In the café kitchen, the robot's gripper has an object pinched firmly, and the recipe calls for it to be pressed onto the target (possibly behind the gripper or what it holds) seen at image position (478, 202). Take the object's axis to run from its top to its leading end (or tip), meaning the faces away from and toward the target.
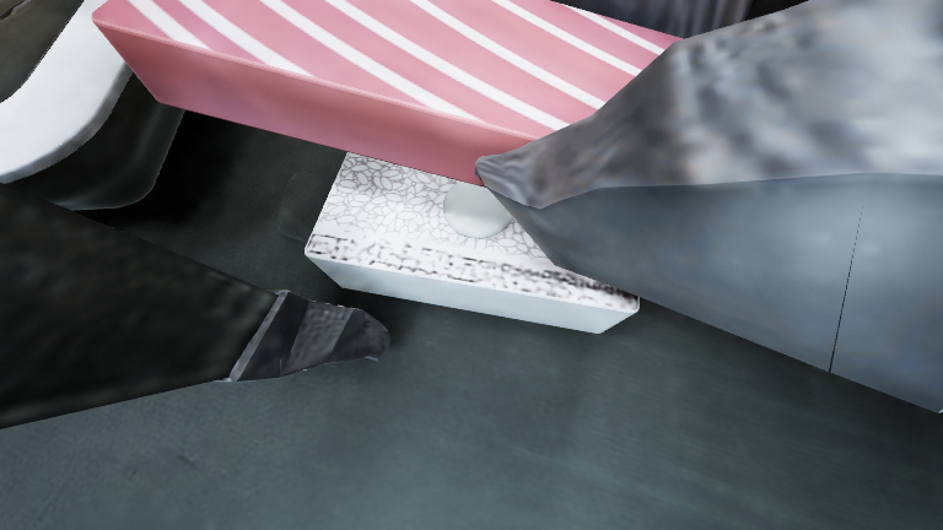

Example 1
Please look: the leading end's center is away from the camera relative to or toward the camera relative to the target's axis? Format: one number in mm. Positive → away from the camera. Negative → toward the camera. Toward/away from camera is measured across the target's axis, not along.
-3.0
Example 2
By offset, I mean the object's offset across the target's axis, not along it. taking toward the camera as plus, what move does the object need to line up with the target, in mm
-3.0 mm
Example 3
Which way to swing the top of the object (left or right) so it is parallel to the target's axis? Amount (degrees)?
left, 8 degrees
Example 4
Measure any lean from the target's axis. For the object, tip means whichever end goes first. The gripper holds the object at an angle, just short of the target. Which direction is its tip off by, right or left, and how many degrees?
Left, 8 degrees
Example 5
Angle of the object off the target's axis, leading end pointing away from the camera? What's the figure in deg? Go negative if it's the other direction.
-1
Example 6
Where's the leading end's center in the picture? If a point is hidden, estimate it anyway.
(479, 113)
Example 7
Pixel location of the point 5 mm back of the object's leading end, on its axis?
(485, 81)
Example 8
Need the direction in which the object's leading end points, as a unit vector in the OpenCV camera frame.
[-0.13, 0.40, 0.91]
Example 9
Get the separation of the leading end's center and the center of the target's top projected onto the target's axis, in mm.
26.4 mm
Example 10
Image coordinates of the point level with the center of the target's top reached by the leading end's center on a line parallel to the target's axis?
(478, 214)
